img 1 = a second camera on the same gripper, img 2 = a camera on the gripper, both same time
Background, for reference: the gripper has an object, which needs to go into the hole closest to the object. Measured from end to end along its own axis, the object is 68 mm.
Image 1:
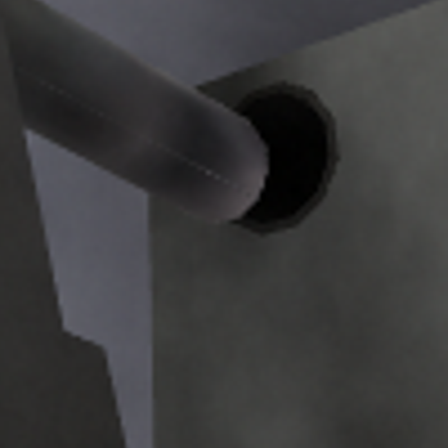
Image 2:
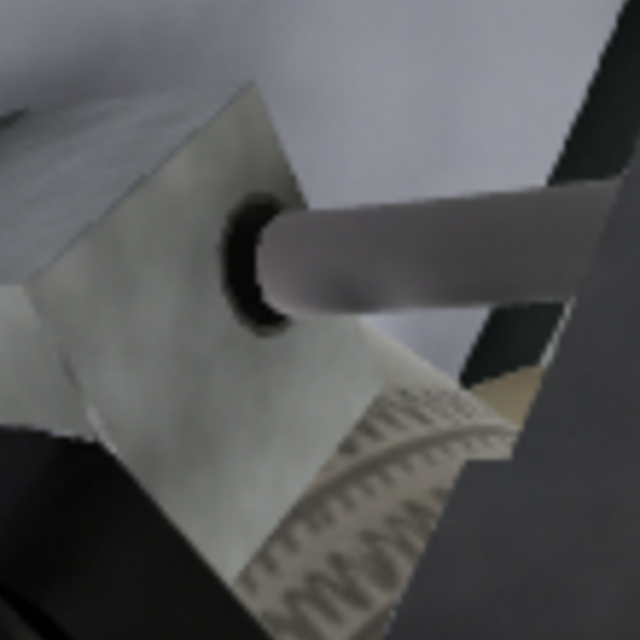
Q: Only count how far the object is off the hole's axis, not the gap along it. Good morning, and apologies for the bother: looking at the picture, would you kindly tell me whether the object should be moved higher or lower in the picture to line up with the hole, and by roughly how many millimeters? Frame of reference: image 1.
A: Higher, by 3.8 mm
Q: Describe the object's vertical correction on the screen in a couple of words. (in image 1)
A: Move it up
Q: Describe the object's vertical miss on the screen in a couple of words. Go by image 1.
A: Too far down
